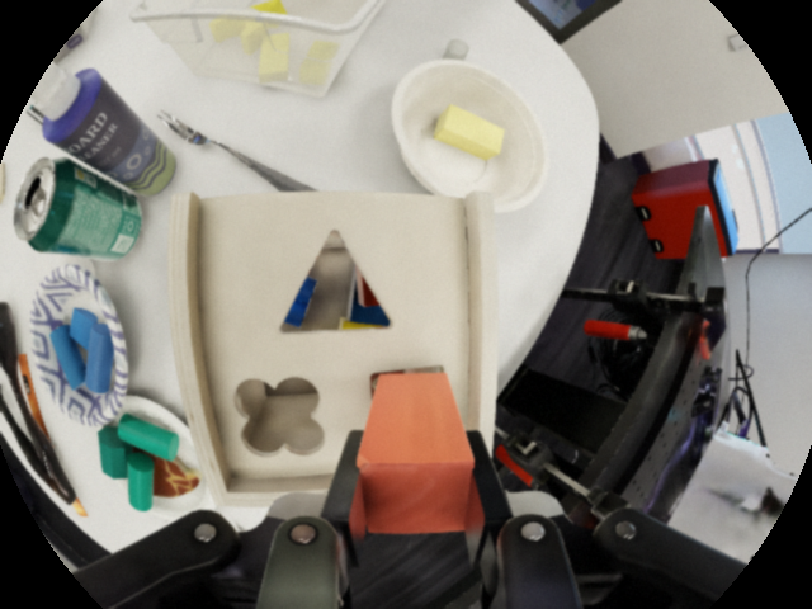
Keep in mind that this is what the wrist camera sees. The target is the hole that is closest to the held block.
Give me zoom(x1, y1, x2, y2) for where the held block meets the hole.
zoom(300, 320, 580, 600)
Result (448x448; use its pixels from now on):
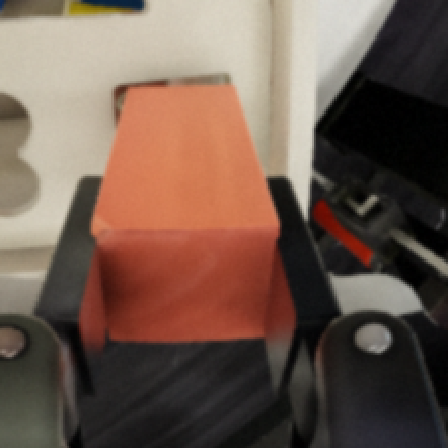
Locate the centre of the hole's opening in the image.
(175, 136)
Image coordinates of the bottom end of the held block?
(183, 132)
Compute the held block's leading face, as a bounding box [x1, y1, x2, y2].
[127, 82, 235, 177]
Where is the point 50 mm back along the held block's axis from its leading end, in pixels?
(187, 255)
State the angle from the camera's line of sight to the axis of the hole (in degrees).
28°
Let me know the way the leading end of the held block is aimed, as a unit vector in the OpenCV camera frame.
[0.01, -0.15, 0.99]
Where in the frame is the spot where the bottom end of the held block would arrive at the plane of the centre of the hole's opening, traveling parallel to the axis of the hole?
(174, 123)
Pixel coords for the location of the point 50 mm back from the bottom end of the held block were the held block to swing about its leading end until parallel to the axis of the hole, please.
(268, 227)
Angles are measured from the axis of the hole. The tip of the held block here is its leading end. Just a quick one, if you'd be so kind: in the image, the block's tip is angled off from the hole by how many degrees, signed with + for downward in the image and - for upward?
-5°
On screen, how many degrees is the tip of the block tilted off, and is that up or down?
5°, up
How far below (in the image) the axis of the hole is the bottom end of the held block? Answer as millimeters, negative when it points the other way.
-4.1
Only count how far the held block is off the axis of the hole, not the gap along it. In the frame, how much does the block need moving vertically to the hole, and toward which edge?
4.1 mm, toward the bottom edge
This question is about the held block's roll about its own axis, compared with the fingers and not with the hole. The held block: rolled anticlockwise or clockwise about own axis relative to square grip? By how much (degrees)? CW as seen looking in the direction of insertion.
Anticlockwise, 2°
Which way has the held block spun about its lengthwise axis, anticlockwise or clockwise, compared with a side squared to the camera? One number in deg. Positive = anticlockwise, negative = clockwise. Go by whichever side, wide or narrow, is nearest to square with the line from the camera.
0
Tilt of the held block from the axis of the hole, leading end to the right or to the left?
Right
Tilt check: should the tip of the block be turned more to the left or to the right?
left
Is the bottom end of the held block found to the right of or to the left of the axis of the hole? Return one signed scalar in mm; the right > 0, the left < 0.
-0.4
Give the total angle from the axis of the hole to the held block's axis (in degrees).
18°
